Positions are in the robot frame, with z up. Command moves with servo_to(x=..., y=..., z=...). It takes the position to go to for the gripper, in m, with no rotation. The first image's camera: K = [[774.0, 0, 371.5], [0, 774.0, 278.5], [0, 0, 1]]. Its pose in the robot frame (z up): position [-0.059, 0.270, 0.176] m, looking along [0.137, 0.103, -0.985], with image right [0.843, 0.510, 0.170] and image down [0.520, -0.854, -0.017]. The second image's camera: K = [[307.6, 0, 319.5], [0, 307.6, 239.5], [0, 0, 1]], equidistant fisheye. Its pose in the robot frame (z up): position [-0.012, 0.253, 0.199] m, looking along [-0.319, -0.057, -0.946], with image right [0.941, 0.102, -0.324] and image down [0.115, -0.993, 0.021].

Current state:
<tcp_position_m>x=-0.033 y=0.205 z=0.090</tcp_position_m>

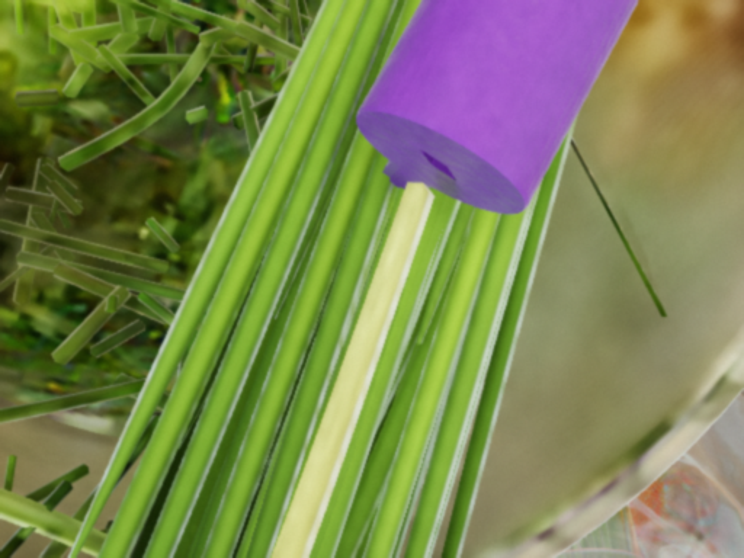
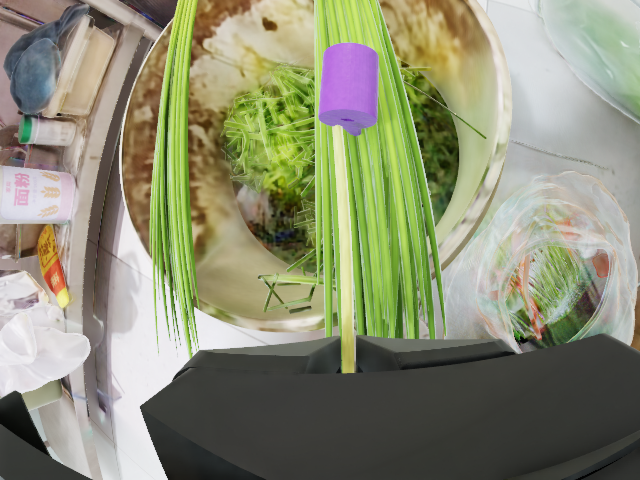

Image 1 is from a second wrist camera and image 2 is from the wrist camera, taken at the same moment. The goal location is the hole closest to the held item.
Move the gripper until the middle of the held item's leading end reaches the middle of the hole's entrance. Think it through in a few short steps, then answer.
Now at x=-0.033 y=0.205 z=0.090
Move by x=0.002 y=0.005 z=-0.008
x: -0.033 + 0.002 = -0.031
y: 0.205 + 0.005 = 0.210
z: 0.090 - 0.008 = 0.082
Answer: servo_to(x=-0.031, y=0.210, z=0.082)
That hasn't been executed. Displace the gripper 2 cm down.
servo_to(x=-0.033, y=0.205, z=0.070)
